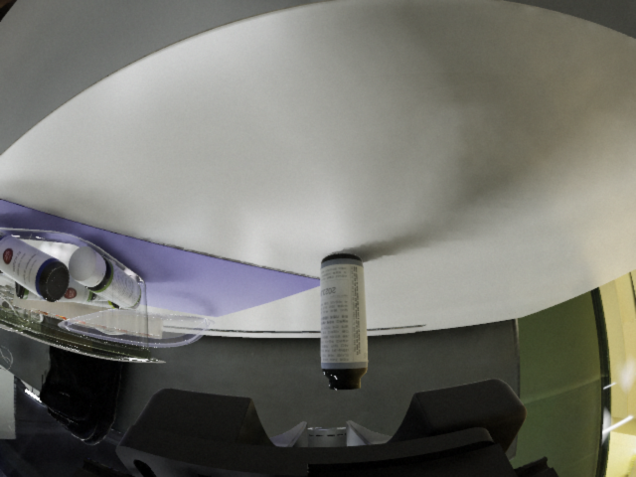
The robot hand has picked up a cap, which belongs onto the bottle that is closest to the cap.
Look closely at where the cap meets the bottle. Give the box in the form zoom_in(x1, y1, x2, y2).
zoom_in(260, 350, 370, 460)
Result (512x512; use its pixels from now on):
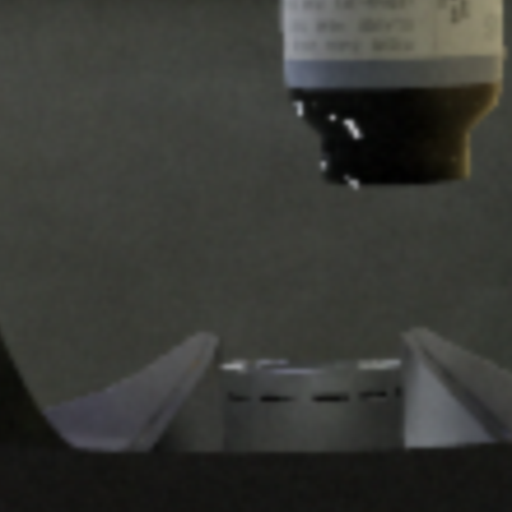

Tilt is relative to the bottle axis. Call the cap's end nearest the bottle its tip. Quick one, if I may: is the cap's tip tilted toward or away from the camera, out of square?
Away

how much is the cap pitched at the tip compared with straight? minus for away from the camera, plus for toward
-11°

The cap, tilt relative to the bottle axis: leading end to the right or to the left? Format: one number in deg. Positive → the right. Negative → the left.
-1

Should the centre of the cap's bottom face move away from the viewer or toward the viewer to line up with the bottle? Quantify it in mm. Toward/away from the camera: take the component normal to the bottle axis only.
Can't tell exactly from this view: probably between 17 mm toward and 3 mm away. I'd look again from closer, or from another side.

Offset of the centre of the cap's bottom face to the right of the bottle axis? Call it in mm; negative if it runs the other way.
-9

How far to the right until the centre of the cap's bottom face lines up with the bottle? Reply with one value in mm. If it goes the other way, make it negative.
9

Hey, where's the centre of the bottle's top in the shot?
[395, 177]

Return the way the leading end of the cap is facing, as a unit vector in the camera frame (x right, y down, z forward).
[-0.01, -0.83, 0.56]

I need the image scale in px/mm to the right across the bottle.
9.2

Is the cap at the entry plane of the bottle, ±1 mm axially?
no

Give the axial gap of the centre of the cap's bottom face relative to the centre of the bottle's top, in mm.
24 mm

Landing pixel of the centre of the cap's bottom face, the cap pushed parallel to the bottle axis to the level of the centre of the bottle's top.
[311, 172]

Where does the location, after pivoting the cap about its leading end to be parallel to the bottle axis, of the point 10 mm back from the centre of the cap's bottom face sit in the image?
[312, 442]
